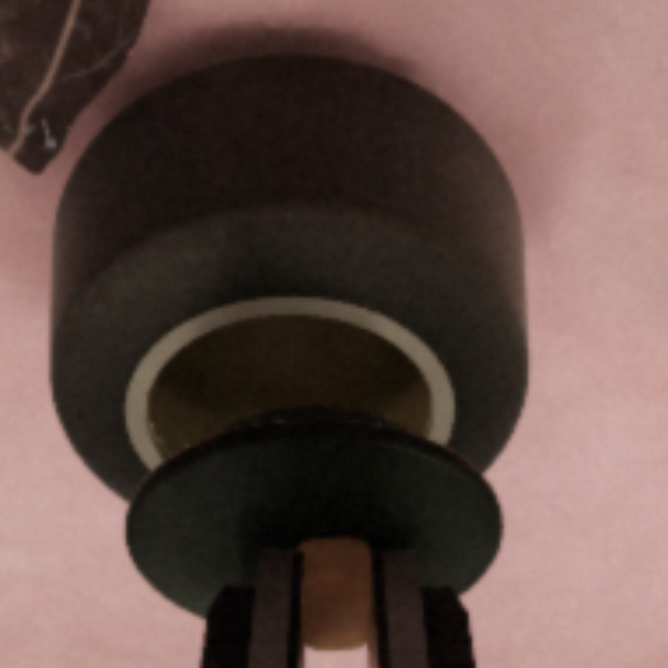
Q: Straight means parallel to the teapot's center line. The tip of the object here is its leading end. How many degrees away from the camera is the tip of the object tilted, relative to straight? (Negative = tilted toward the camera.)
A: -2.9°

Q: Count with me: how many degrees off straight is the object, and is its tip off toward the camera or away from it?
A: 2.9 degrees, toward the camera.

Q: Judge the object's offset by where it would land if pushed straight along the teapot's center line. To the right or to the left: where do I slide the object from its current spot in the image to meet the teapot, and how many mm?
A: To the left, 4 mm

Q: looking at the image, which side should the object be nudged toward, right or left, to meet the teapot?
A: left
